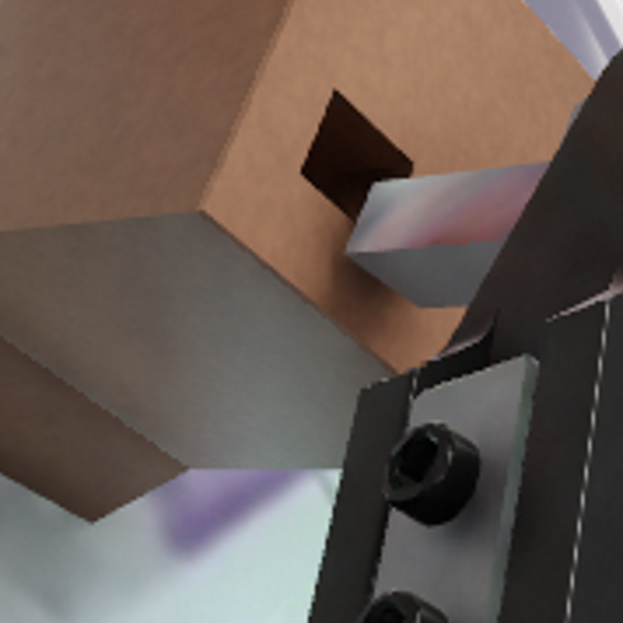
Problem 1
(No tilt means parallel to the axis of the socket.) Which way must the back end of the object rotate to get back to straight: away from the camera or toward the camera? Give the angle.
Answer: Away from the camera, 7.6°
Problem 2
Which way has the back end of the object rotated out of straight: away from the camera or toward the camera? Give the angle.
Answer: Toward the camera, 7.6°
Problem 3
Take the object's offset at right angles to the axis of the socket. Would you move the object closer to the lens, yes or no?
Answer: Yes
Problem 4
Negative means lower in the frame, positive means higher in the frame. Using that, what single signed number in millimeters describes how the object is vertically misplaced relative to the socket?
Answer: -7.9 mm
